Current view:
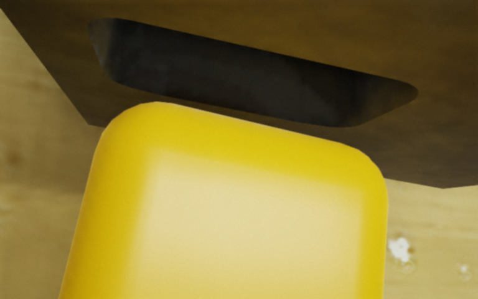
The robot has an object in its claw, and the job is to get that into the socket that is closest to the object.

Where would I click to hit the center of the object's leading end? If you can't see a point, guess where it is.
[247, 132]
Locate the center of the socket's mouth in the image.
[248, 86]
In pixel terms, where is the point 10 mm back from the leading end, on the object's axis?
[234, 222]
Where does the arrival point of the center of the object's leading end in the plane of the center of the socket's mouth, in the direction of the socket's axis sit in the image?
[254, 88]
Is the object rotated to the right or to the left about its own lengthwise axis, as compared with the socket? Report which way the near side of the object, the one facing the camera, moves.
right
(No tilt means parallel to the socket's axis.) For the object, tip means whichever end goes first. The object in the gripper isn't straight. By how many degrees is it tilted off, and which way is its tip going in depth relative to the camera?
3°, tip away from the camera
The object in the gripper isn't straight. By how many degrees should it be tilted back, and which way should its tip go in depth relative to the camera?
3°, tip toward the camera
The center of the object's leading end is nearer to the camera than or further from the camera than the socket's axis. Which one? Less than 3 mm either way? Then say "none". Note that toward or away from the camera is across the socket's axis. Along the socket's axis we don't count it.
none
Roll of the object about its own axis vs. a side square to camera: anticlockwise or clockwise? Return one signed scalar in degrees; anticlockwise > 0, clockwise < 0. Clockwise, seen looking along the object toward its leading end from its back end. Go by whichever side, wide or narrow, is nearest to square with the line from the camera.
-14
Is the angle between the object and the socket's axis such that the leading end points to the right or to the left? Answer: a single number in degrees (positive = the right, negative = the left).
0
